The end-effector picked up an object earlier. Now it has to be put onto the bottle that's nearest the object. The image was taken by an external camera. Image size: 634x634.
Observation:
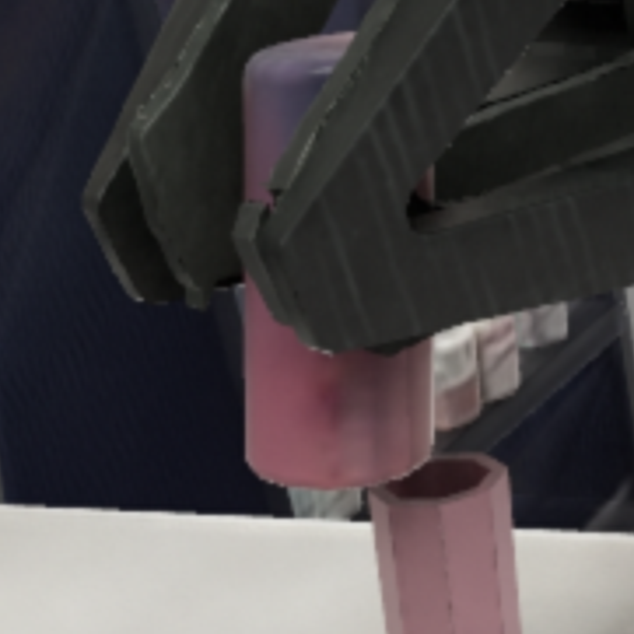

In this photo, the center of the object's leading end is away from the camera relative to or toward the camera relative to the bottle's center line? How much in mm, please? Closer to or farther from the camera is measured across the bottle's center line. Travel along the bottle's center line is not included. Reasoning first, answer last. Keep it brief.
Bottom at (339, 459), bottle at (436, 479)
Gap along the axis ≈ 5.5 mm
Pushed straight on, it lands at (346, 517)
Its miss has a component of 22.9 px toward the camera
Scale that way ≈ 4.23 px/mm
Offset = 22.9 / 4.23 = 5.4 mm
Answer: Toward, 5.4 mm

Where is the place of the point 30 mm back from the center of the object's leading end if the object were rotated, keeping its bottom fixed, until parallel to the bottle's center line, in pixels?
(290, 103)

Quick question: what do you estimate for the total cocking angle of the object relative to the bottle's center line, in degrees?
7°
